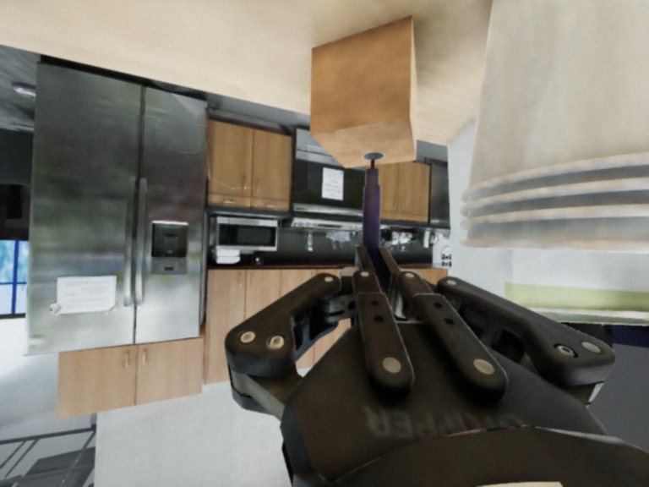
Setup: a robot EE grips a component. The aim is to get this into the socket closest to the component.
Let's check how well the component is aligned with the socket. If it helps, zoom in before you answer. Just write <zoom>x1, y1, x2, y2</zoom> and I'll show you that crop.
<zoom>320, 150, 420, 250</zoom>
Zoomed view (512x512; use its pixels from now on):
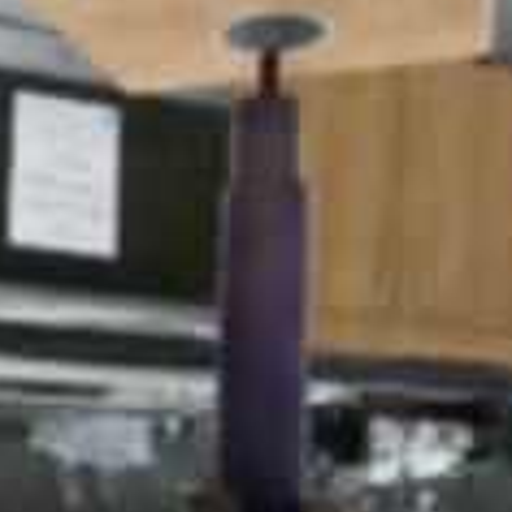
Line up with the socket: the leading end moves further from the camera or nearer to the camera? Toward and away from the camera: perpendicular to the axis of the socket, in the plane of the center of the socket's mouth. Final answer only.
Further
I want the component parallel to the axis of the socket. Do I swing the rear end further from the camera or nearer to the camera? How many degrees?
1.2 degrees further
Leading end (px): (269, 48)
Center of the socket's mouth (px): (273, 34)
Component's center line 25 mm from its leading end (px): (265, 233)
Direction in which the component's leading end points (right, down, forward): [0.03, -1.00, 0.02]
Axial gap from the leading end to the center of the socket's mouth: 3 mm
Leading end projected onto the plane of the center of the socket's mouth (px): (270, 25)
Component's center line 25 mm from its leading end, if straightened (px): (265, 234)
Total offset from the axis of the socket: 3 mm
